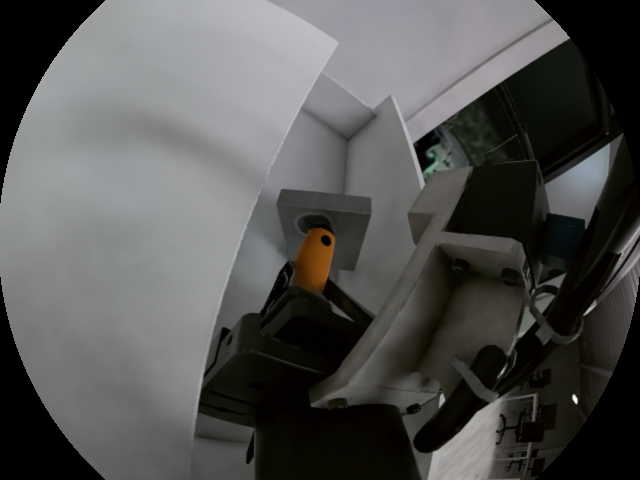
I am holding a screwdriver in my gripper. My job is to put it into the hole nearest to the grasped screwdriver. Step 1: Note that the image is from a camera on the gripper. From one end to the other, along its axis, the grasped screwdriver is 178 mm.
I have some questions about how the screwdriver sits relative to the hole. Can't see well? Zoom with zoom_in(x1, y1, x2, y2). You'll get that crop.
zoom_in(260, 200, 370, 310)
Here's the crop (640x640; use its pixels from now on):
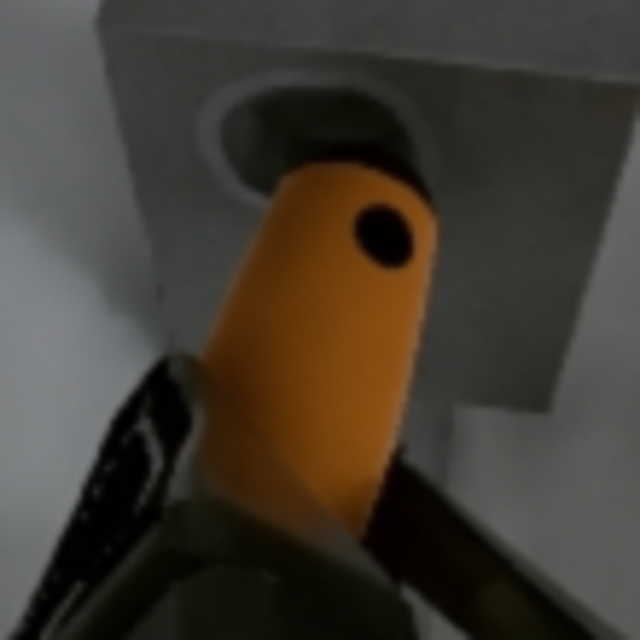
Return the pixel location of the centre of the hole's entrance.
(317,150)
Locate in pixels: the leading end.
(367,180)
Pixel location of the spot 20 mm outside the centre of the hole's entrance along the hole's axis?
(295,269)
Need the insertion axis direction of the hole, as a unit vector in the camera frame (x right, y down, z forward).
[0.14, -0.83, 0.54]
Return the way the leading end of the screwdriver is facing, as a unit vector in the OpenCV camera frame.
[0.26, -0.79, 0.56]
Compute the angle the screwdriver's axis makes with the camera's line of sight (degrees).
53°
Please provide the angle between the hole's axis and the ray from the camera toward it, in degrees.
54°
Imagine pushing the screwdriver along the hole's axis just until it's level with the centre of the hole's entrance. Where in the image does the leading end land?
(372,148)
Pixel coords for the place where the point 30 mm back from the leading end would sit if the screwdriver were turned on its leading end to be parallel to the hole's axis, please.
(336,373)
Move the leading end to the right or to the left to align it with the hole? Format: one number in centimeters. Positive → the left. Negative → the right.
0.76
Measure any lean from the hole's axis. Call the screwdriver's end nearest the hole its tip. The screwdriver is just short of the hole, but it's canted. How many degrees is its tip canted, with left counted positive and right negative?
-7°
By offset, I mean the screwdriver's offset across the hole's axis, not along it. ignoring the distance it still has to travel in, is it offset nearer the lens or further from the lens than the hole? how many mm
nearer the lens, 2.8 mm
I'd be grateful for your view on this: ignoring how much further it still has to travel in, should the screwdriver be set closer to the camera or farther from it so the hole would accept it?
farther
